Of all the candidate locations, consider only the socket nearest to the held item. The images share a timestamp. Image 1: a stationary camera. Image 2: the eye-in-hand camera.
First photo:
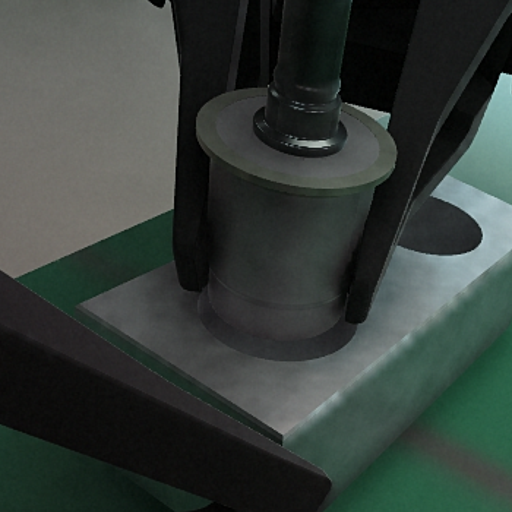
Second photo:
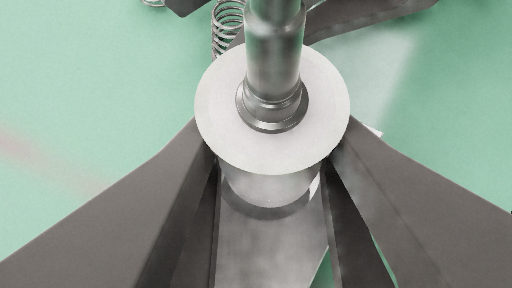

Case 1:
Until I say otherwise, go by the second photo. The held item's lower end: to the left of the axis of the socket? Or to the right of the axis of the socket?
Right
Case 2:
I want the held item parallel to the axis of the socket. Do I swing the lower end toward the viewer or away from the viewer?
Away
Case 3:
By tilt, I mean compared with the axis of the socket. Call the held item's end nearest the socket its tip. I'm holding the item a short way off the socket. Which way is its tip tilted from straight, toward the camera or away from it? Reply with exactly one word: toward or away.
toward
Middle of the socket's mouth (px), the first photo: (279, 310)
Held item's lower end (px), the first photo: (277, 295)
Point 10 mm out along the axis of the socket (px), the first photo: (286, 264)
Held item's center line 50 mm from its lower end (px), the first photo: (315, 20)
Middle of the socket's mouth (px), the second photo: (266, 167)
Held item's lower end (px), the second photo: (269, 163)
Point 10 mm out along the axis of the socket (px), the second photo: (267, 155)
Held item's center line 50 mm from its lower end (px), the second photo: (273, 47)
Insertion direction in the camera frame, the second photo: [0.01, 0.34, 0.94]
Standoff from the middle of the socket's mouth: 3.1 mm
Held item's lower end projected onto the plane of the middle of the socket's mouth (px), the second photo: (269, 166)
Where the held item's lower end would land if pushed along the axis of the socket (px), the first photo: (275, 309)
